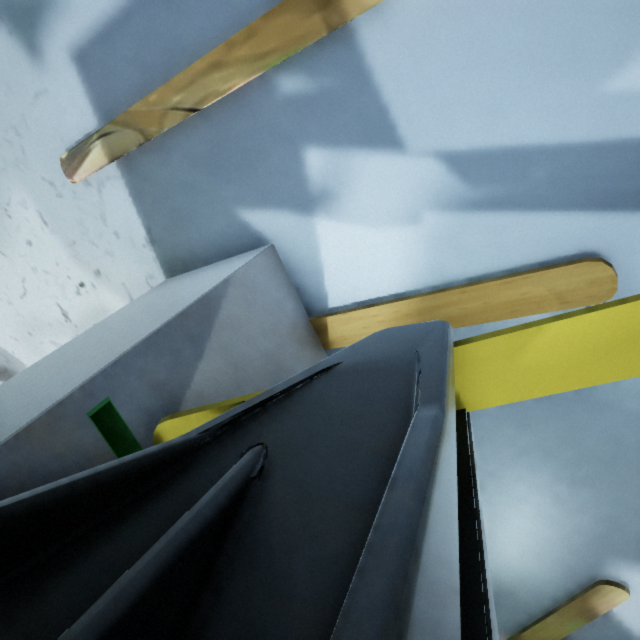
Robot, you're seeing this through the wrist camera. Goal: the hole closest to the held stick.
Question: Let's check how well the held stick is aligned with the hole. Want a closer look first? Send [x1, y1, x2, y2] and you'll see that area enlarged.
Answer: [30, 360, 240, 570]
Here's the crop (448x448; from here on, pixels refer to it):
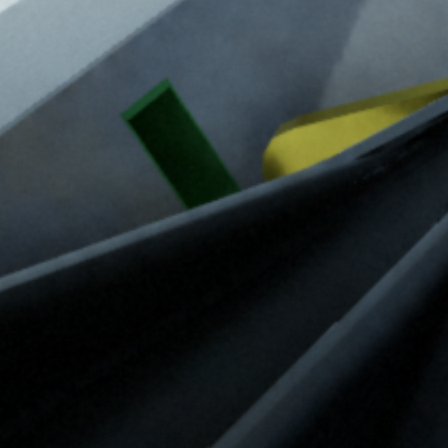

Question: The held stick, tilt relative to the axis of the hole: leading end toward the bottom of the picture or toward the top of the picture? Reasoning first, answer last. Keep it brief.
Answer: Leading end at (274, 188)
10 mm back along its center line: (377, 164)
If it were straight, that would be at (350, 185)
The difference has a component of 20.2 px toward the top of the picture
At about 12.3 px/mm, that's 20.2 / 12.3 = 1.6 mm
Its tail end leans asin(1.6 / 10) = 9° that way, so its leading end points toward the bottom of the picture
Answer: Down

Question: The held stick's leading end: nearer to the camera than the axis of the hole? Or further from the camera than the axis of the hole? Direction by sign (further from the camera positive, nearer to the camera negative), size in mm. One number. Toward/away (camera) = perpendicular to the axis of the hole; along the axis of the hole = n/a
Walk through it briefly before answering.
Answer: Leading end at (274, 188), hole at (196, 173)
Gap along the axis ≈ 3.7 mm
Pushed straight in, it lands at (248, 189)
Its miss has a component of 52.6 px further from the camera
Scale that way ≈ 10.13 px/mm
Offset = 52.6 / 10.13 = 5.2 mm
Answer: 5.2

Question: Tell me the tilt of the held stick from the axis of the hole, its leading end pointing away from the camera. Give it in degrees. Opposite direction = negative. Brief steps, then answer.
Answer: Leading end at (274, 188)
10 mm back along its center line: (377, 164)
If it were straight, that would be at (350, 185)
The difference has a component of 33.8 px further from the camera
At about 9.33 px/mm, that's 33.8 / 9.33 = 3.6 mm
Its tail end leans asin(3.6 / 10) = 21° that way, so its leading end points nearer to the camera
Answer: -21

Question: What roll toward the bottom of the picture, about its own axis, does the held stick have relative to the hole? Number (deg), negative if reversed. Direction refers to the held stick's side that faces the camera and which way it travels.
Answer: 3

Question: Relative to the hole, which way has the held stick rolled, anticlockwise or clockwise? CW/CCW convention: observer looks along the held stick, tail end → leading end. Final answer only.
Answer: Anticlockwise

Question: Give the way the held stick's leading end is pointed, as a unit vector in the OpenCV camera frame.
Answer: [-0.95, 0.26, 0.20]

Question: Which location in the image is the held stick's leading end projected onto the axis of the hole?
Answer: (222, 171)
